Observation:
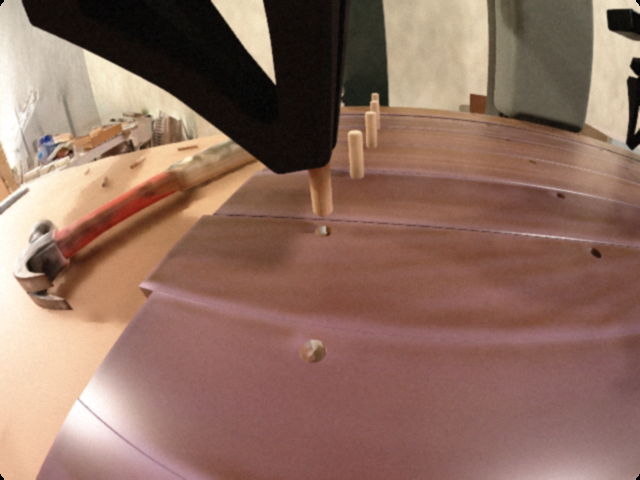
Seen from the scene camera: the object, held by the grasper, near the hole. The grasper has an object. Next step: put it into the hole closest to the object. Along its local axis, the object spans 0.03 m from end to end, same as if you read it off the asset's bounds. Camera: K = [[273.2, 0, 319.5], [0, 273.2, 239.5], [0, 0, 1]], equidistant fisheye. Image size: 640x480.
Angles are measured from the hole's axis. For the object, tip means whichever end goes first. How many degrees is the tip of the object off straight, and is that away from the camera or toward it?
11.4°, away from the camera

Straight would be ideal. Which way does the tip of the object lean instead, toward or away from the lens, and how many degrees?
Away from the lens, 11.4°
